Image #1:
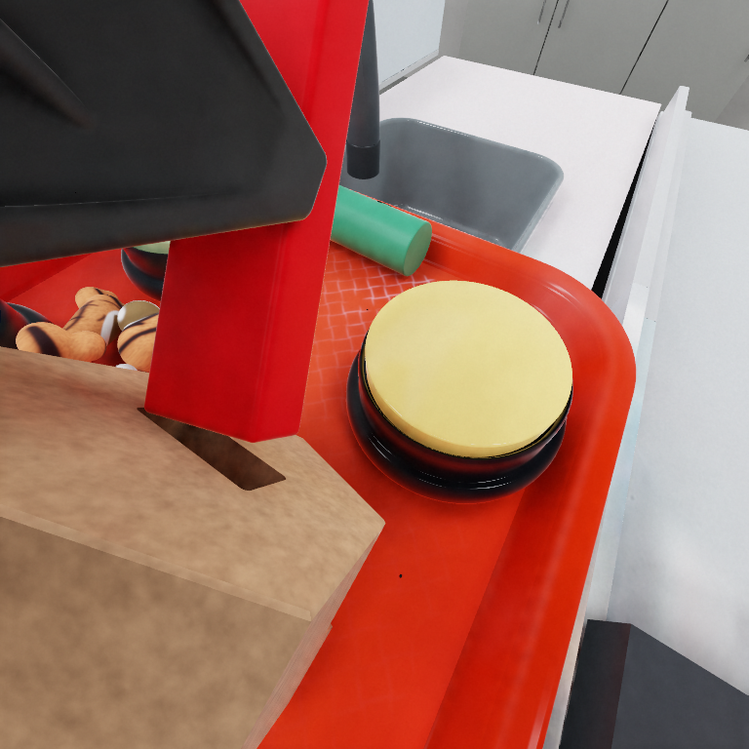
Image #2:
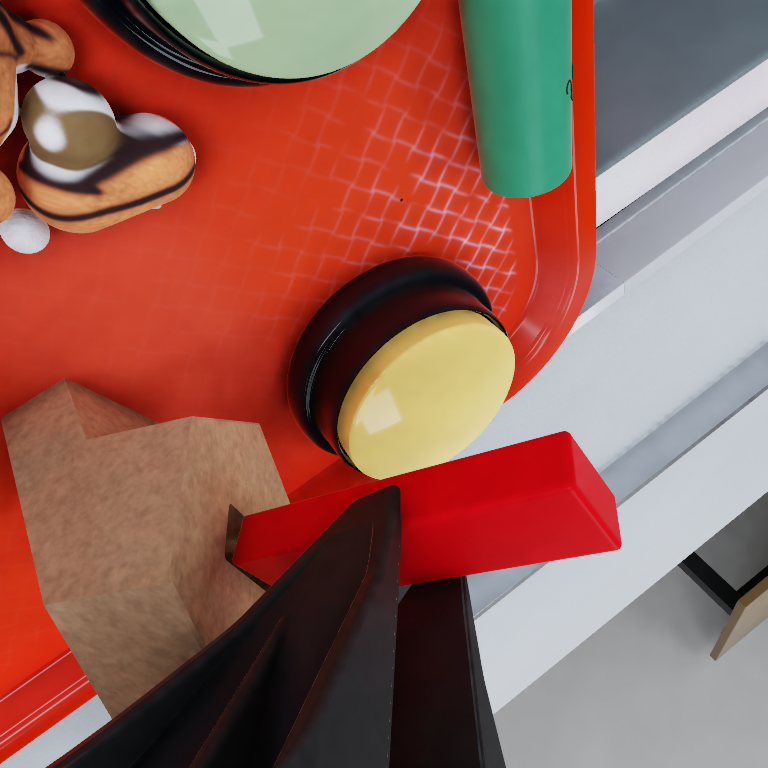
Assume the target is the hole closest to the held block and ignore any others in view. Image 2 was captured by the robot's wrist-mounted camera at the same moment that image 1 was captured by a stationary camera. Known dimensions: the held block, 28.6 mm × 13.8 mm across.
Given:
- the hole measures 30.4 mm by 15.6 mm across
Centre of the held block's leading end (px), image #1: (221, 424)
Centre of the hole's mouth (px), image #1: (214, 444)
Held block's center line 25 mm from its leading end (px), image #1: (241, 300)
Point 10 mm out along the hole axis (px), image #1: (238, 402)
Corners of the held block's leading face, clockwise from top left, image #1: (139, 412), (199, 409), (301, 436), (252, 445)
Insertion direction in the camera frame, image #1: [-0.49, 0.87, -0.02]
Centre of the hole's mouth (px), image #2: (251, 551)
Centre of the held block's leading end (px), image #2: (271, 560)
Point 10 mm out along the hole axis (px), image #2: (285, 545)
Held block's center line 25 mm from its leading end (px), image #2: (344, 545)
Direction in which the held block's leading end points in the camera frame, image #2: [-0.83, 0.29, 0.48]
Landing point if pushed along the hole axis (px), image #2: (253, 563)
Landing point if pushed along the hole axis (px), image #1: (207, 448)
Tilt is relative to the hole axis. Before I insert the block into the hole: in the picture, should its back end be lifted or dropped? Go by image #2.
Dropped
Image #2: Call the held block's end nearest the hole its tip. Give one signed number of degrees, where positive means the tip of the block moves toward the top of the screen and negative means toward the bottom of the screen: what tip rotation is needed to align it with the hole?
2
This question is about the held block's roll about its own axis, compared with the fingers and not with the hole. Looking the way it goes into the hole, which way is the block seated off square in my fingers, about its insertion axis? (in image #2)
Counterclockwise
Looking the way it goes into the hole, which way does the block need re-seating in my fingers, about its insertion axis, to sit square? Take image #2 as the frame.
Clockwise
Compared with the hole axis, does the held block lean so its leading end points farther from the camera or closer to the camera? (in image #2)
Farther
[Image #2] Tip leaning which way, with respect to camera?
Away from the camera.
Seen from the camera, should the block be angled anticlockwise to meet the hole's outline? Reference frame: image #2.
Yes
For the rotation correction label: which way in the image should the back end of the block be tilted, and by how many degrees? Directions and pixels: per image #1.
Right, 19°
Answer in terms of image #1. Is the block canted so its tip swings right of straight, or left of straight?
Right
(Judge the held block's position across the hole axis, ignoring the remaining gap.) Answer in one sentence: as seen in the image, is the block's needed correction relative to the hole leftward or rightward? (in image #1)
Its needed correction is rightward.
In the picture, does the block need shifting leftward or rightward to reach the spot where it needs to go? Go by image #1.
It needs shifting rightward.
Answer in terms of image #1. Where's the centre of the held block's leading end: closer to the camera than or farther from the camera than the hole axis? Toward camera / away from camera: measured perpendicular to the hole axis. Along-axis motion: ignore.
Closer
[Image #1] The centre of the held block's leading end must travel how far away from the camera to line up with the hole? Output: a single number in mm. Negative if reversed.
3.3
